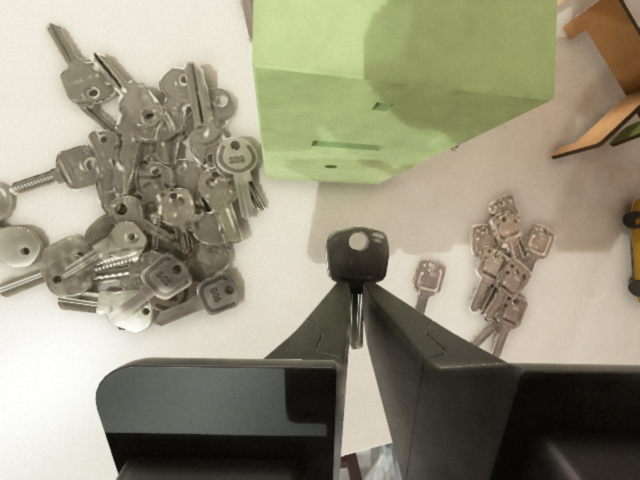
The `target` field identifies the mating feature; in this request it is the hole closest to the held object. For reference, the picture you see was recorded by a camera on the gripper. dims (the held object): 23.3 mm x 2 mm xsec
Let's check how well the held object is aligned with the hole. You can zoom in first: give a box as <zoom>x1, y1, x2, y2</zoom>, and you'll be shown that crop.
<zoom>160, 110, 530, 480</zoom>
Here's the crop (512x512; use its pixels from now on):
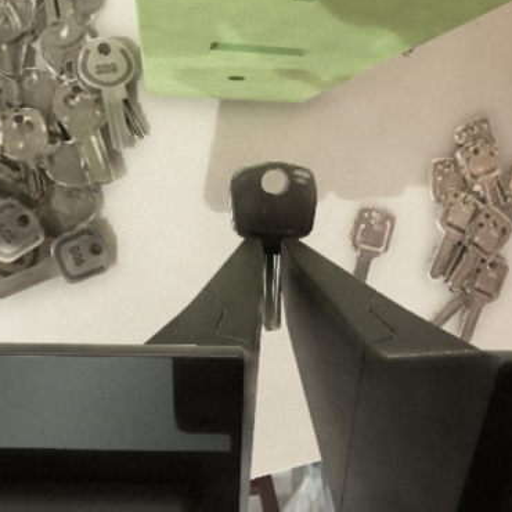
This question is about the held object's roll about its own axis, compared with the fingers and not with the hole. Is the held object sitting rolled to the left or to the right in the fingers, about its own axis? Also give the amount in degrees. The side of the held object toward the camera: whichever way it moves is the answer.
right, 1 degree
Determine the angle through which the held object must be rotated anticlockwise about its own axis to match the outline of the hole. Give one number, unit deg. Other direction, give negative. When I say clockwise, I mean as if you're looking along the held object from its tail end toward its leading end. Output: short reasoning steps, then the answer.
Across its leading end, its midline runs from (242, 160) to (305, 161)
Matched to the hole, that would run from (243, 161) to (303, 161)
So it's rolled about 9° anticlockwise
Answer: -9
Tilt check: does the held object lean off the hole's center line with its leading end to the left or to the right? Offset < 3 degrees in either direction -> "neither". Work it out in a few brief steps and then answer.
Leading end at (273, 161)
30 mm back along its center line: (271, 271)
If it were straight, that would be at (271, 274)
The difference has a component of 0.2 px to the right
At about 3.76 px/mm, that's 0.2 / 3.76 = 0.1 mm
Its tail end leans asin(0.1 / 30) = 0° that way
Answer: neither
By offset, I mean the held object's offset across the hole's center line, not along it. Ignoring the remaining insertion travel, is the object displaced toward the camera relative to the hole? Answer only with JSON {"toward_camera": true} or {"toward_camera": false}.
{"toward_camera": true}
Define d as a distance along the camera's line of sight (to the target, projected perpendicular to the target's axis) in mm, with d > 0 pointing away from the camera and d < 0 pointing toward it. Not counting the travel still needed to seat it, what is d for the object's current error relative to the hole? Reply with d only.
-3.3
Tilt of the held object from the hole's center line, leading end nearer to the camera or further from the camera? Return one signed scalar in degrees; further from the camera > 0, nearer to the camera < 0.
-6
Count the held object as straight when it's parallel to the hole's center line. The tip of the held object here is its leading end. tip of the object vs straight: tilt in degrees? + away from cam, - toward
-6°
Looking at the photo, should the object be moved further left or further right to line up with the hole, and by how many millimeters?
Further left, 4.1 mm
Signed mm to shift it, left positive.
4.1 mm
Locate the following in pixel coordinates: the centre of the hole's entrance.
(261, 49)
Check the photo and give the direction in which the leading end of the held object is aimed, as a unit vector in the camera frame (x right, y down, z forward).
[0.01, -0.99, -0.11]
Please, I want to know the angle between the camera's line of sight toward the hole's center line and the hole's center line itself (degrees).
73 degrees
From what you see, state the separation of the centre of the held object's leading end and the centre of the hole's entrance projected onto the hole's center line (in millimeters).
30.4 mm
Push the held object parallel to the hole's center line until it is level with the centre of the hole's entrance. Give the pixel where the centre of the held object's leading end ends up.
(276, 45)
